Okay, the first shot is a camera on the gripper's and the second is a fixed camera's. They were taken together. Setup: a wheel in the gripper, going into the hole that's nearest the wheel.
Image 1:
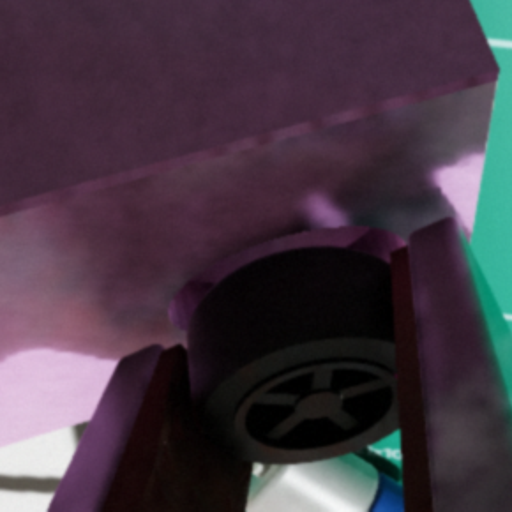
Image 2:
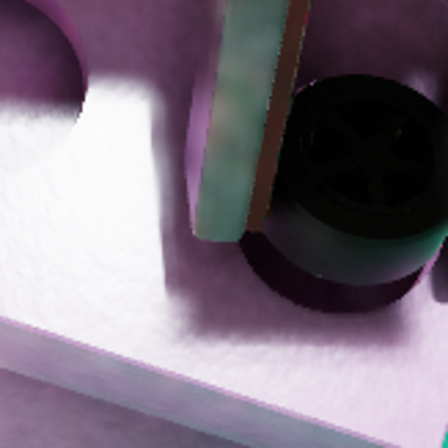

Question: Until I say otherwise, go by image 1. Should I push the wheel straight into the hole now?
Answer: No. Tilt the wheel's back end 4 degrees right and 16 degrees away from the camera, pivoting on its leading end. Then guide it straight in.
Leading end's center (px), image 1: (301, 315)
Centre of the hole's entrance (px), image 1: (291, 285)
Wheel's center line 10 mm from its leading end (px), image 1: (317, 397)
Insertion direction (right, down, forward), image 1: [-0.31, -0.85, 0.44]
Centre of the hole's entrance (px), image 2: (342, 209)
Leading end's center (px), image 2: (350, 201)
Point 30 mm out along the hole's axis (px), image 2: (400, 143)
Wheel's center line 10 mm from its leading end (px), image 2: (370, 159)
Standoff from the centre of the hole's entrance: 3.7 mm
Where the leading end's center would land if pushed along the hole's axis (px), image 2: (344, 209)
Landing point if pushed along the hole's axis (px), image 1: (293, 284)
